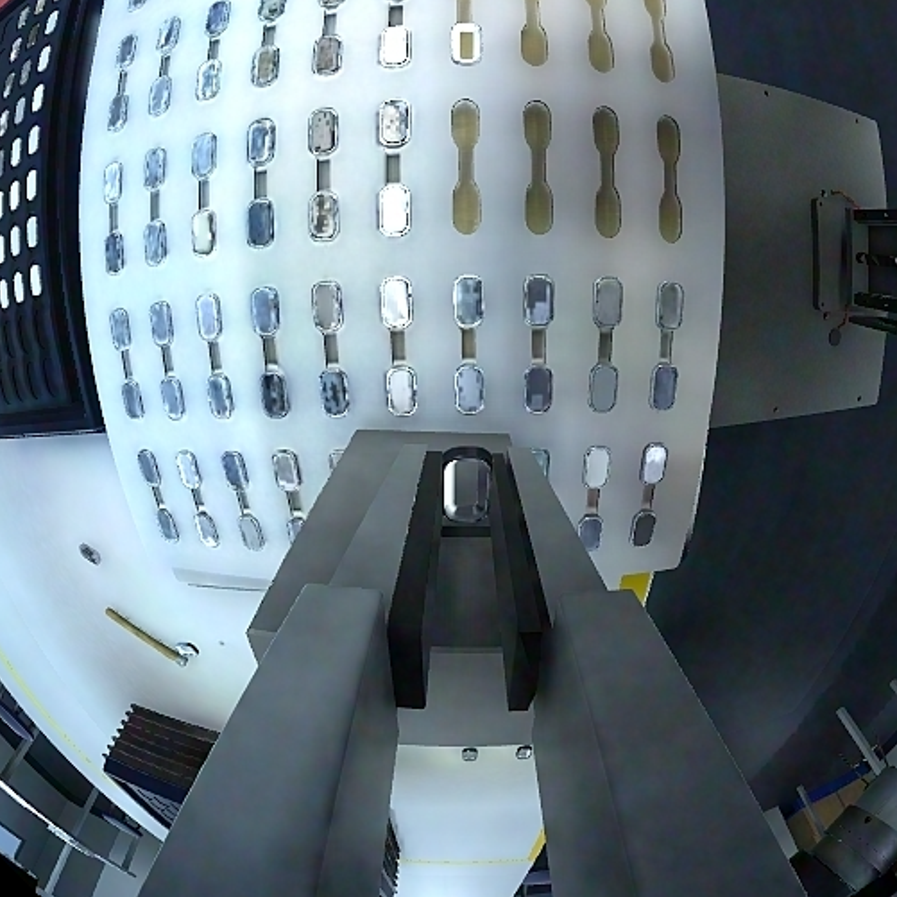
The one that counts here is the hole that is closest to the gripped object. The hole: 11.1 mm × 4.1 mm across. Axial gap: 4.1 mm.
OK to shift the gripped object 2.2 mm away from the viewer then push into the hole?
No. Swing the gripped object's back end 11° away from the viewer, pivoting on its leading end. Then make that move, and guide it straight in.

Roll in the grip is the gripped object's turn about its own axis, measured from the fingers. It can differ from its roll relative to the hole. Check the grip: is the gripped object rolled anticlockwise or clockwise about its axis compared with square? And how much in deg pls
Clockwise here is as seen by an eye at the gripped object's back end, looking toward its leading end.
anticlockwise, 3°

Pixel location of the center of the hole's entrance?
(464, 531)

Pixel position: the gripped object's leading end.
(465, 519)

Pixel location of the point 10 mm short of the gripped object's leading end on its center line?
(466, 477)

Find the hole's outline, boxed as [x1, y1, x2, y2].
[436, 525, 492, 537]

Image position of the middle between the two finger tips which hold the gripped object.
(465, 482)

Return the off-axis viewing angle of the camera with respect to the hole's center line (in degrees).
56°

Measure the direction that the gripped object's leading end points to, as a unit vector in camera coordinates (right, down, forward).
[-0.03, 0.88, 0.48]

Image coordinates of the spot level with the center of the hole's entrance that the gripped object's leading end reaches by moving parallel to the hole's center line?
(464, 537)
